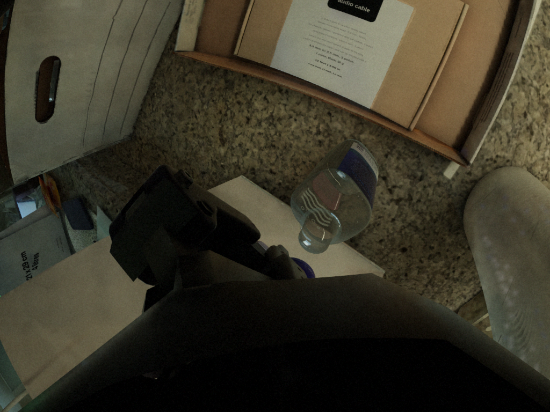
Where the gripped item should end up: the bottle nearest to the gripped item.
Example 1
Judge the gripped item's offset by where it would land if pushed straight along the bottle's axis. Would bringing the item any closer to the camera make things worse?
No

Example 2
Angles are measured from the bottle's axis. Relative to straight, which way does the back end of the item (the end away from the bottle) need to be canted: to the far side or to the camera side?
Far side

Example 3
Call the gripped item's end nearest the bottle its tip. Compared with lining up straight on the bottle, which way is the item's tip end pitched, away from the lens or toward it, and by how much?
Away from the lens, 12°
